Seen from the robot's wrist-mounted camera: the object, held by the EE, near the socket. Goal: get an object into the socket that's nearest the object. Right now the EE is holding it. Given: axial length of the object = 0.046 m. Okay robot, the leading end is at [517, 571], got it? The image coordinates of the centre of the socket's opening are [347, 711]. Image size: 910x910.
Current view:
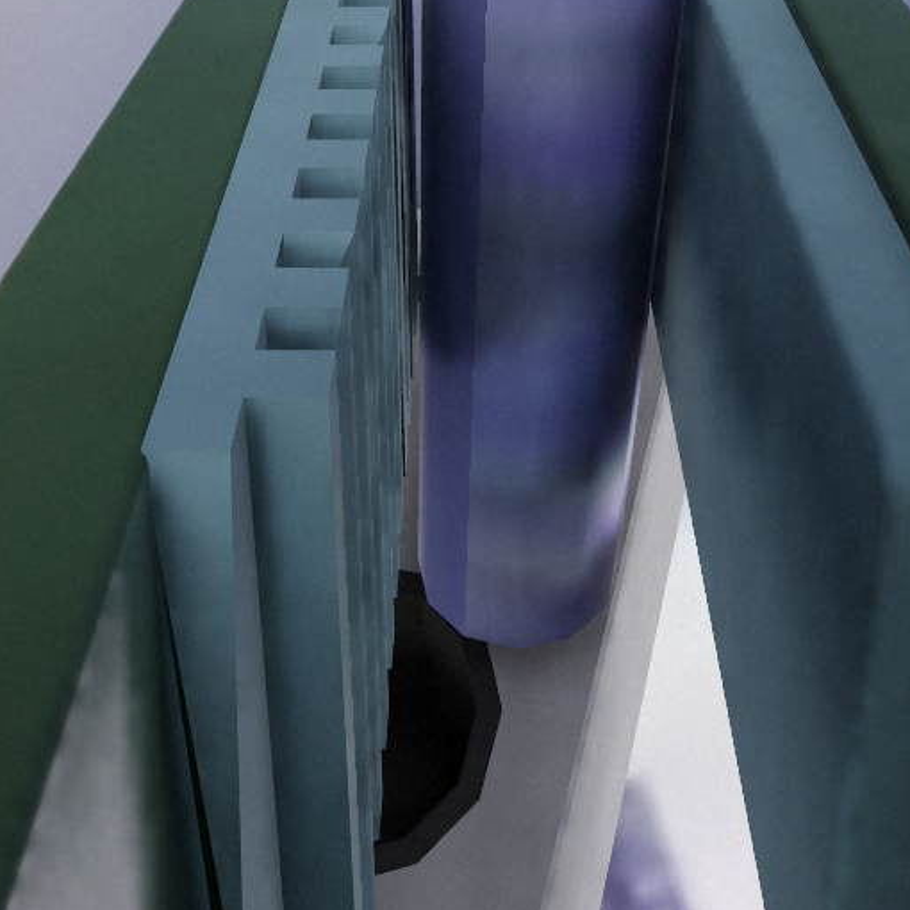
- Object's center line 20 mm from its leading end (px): [530, 324]
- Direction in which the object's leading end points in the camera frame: [-0.02, 0.83, 0.56]
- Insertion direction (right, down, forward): [0.09, 0.74, 0.66]
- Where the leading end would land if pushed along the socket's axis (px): [529, 659]
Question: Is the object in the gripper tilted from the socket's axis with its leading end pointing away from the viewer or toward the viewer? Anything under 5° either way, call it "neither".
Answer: Toward
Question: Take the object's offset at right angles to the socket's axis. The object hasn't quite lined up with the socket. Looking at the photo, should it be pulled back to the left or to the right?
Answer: It should be pulled back to the left.
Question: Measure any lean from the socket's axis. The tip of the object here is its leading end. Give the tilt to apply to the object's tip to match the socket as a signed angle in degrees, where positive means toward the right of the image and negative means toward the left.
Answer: +8°
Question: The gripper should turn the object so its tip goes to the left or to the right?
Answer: So the tip goes to the right.
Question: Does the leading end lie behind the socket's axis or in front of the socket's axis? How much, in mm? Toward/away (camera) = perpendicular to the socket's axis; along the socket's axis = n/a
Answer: 0.5 mm behind
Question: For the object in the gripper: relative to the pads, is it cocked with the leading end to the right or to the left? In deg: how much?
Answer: 1° left
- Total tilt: 10°
